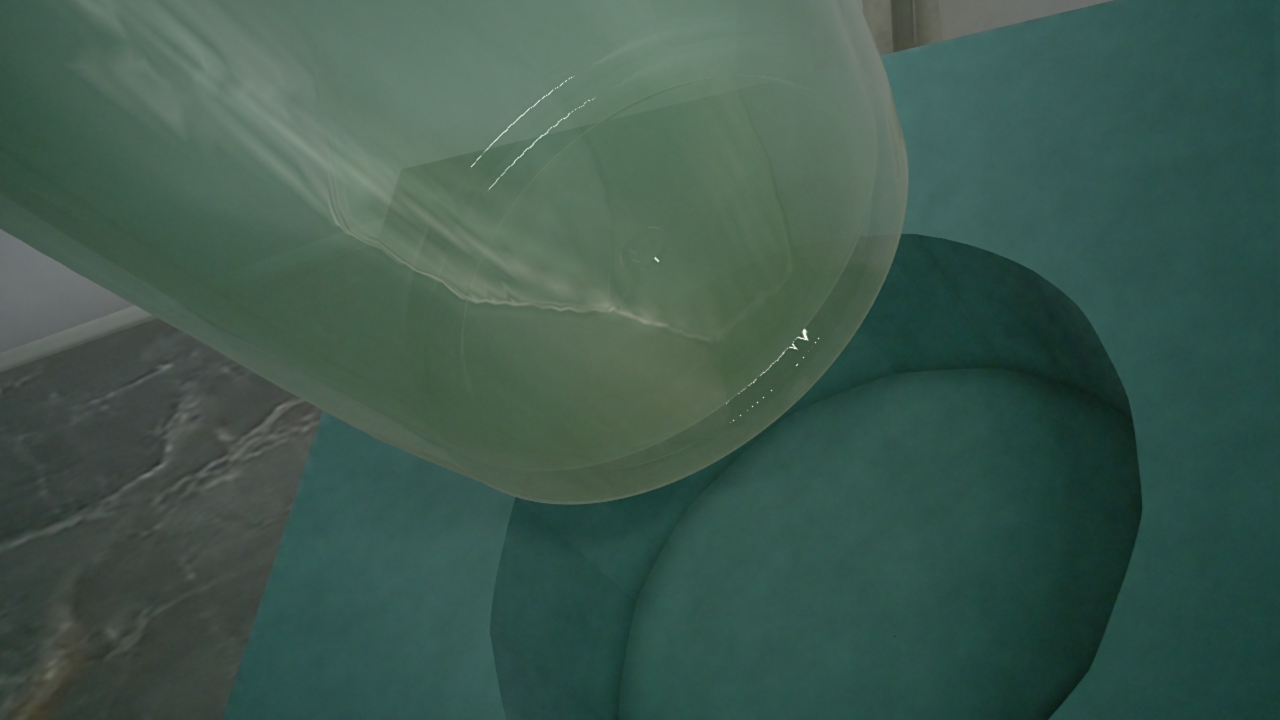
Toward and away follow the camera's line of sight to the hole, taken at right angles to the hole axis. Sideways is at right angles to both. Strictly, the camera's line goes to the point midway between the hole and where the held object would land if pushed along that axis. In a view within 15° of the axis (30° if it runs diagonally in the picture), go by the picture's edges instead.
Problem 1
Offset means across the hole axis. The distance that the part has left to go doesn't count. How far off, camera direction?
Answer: 30 mm too far from the camera.
